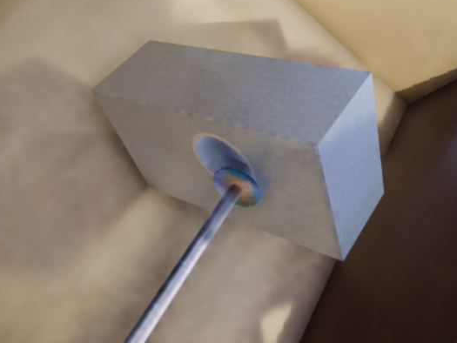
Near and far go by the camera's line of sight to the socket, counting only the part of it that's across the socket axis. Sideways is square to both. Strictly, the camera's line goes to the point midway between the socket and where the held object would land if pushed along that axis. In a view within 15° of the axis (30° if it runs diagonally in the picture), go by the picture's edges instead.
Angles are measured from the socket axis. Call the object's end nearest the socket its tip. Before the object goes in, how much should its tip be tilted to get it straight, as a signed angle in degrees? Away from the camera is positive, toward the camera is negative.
-8°
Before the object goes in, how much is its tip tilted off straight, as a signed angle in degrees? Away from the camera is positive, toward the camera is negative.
+8°
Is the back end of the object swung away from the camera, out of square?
No
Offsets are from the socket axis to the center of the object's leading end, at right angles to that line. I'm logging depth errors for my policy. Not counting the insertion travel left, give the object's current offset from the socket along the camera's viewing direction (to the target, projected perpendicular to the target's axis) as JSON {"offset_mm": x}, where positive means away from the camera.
{"offset_mm": 1.6}
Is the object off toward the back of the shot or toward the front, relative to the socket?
Toward the back
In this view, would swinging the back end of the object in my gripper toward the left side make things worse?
No
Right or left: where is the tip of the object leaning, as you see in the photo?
left
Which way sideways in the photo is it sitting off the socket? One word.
right
